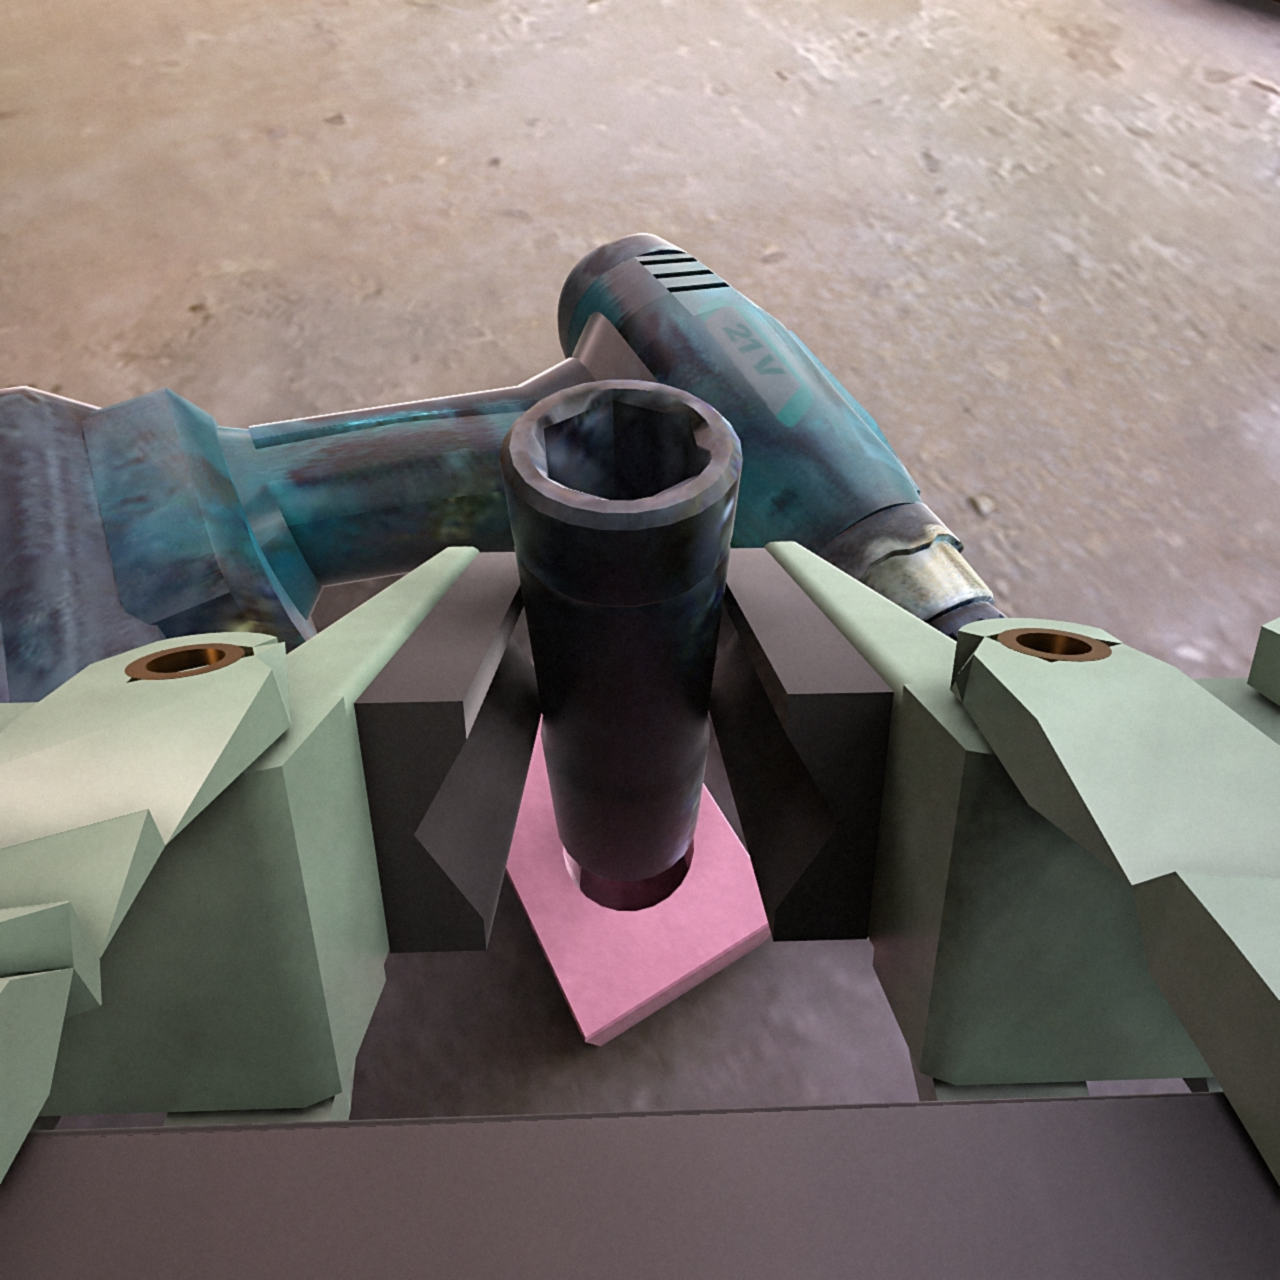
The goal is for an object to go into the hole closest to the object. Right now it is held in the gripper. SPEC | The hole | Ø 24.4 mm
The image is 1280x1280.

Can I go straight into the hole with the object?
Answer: No. Swing the object's rear end 10 degrees toward the bottom of the picture, pivoting on its lower end. Then guide it straight in.
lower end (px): (626, 816)
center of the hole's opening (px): (628, 842)
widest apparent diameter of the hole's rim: 133 px
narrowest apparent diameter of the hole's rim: 130 px
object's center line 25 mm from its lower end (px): (625, 736)
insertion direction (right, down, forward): [0.03, 0.49, 0.87]
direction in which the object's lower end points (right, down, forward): [-0.01, 0.64, 0.77]
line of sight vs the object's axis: 26 degrees

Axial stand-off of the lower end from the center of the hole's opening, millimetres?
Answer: Unclear when looking along the axis: about 12 to 27 mm. A look from the side would help.
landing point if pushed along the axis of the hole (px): (630, 842)
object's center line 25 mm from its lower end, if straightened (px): (618, 765)
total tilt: 10 degrees
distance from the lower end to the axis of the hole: 0 mm
